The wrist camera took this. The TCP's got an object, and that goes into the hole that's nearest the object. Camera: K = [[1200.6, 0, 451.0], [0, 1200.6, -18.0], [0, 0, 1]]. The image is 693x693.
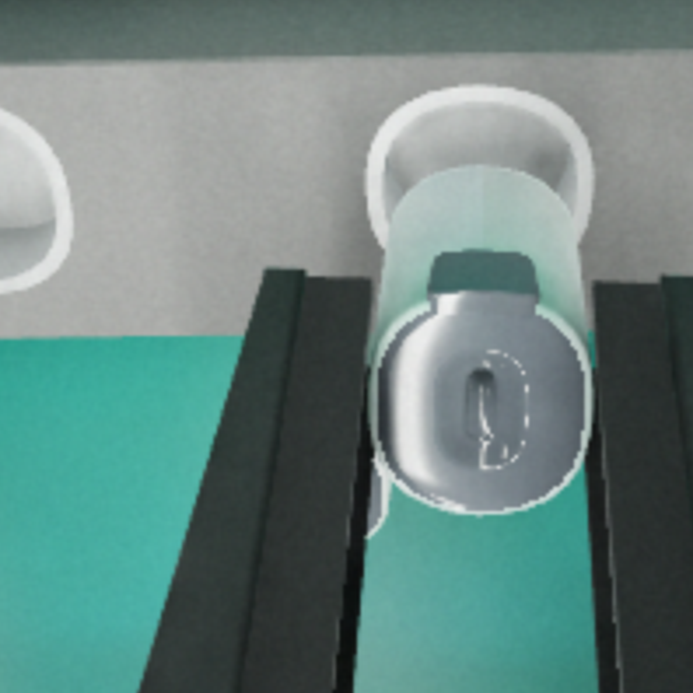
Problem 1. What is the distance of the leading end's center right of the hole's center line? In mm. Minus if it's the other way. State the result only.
0.1
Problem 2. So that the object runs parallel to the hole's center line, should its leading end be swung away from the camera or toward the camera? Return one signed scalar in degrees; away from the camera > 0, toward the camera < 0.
-12
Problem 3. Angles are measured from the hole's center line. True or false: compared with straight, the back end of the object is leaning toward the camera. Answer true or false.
true
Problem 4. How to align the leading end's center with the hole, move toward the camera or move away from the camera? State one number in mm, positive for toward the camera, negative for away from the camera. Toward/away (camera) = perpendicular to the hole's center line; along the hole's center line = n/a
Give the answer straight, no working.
4.9
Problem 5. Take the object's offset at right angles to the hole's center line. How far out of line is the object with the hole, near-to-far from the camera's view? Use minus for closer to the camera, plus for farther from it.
+4.9 mm
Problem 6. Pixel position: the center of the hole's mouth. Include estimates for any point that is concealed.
(479,191)
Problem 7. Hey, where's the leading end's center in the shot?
(481,263)
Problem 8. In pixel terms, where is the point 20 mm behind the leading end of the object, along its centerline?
(480,338)
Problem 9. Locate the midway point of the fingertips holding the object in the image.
(480,347)
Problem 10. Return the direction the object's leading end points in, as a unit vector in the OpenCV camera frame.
[0.03, -0.25, 0.97]
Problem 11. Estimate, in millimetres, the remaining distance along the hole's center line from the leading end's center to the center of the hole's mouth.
10.3 mm
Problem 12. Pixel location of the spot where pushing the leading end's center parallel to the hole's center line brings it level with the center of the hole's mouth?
(480,217)
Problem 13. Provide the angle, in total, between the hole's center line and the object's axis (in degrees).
12
